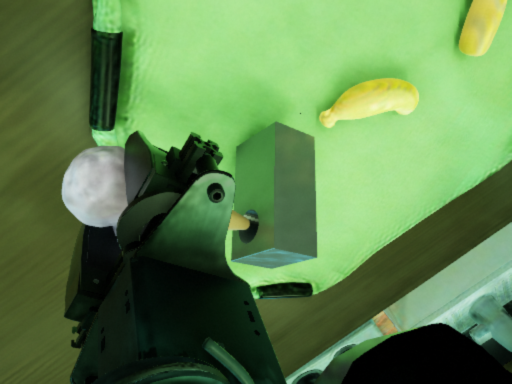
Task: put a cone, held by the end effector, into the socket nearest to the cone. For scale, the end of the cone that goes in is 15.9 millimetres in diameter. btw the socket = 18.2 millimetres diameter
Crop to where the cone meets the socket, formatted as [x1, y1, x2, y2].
[210, 160, 310, 260]
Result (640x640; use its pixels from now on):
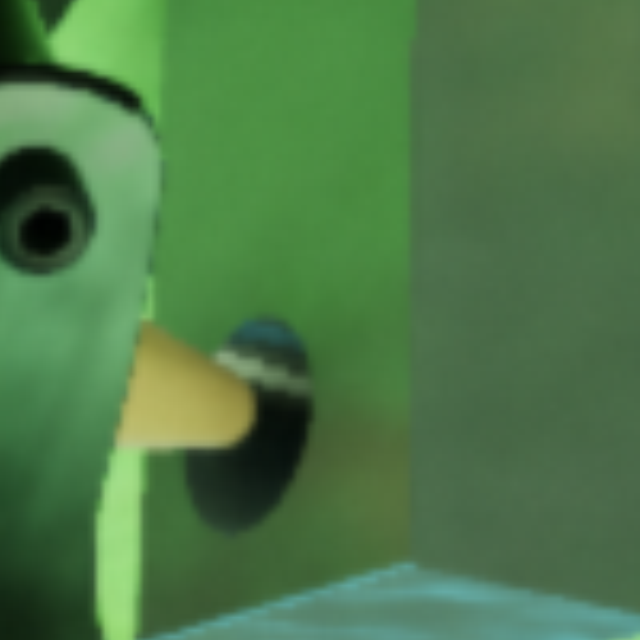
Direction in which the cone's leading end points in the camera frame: [0.78, 0.25, 0.58]
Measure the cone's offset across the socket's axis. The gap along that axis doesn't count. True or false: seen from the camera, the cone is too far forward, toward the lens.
True
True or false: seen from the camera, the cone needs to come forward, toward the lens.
False
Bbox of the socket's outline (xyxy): [184, 316, 312, 534]
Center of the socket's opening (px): (246, 424)
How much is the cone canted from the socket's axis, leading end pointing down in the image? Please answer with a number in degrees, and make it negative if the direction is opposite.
+1.3
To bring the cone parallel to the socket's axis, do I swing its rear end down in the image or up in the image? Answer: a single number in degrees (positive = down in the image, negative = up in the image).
+1.3
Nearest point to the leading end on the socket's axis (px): (221, 418)
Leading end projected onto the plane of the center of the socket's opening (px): (271, 421)
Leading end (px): (246, 415)
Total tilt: 2.9°
